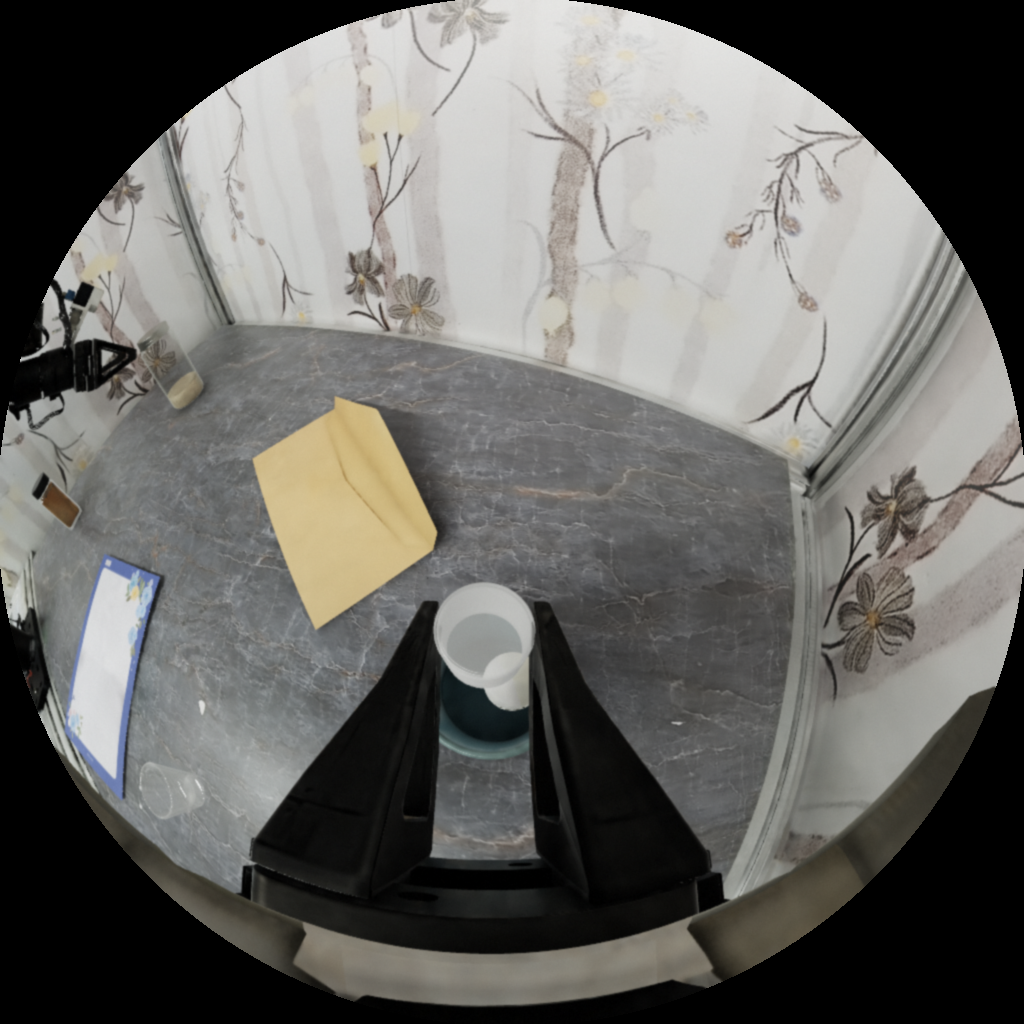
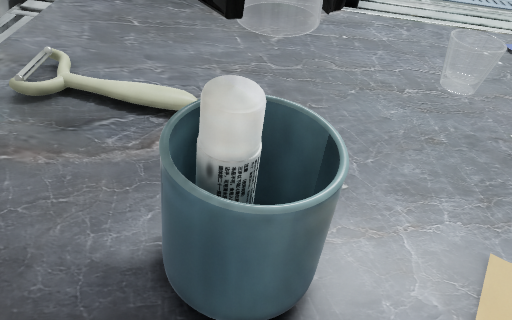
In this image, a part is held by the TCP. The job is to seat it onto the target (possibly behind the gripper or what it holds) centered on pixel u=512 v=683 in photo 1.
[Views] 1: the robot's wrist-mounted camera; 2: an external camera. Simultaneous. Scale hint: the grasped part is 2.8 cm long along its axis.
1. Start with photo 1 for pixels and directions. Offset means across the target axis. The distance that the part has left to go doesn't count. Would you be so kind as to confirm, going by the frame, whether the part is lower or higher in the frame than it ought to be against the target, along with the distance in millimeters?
Higher, 8.7 mm

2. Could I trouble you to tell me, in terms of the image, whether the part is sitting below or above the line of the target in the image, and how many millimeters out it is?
Above, 8.7 mm

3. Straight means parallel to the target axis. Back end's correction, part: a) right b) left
b

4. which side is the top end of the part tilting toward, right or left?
right

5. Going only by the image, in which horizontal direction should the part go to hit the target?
Rightward
